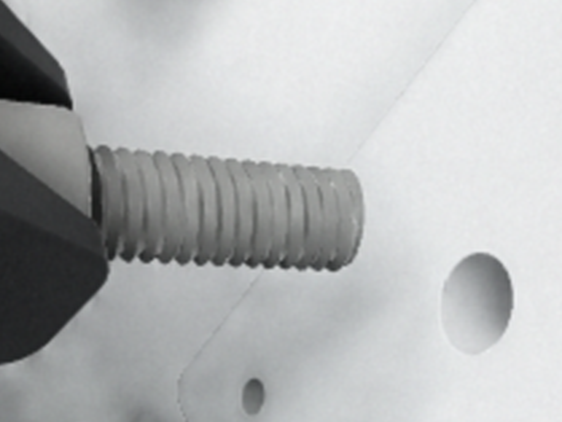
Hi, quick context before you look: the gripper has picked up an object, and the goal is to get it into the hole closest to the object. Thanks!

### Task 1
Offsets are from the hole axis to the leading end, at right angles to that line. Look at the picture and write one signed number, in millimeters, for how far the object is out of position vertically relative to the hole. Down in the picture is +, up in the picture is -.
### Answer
-4.8 mm
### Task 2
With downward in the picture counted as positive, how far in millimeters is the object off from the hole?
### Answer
-4.8 mm
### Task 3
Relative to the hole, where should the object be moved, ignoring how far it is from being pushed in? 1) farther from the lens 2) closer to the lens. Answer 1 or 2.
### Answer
2
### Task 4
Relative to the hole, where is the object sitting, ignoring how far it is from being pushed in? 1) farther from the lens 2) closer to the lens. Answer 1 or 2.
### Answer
1
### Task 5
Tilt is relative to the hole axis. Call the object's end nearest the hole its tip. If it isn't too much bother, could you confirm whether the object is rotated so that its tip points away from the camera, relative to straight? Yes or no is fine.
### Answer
No
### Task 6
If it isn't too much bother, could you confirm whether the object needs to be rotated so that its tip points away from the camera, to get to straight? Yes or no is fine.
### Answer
Yes
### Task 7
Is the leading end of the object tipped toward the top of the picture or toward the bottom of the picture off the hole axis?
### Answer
Up
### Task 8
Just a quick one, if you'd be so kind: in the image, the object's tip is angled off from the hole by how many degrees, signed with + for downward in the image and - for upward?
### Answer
-7°
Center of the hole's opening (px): [474, 303]
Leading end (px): [343, 221]
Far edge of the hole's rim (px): [439, 296]
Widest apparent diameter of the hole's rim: 100 px
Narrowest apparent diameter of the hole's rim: 71 px
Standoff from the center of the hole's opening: 14.9 mm
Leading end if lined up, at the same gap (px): [339, 281]
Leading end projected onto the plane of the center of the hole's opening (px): [477, 249]
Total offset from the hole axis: 4.8 mm
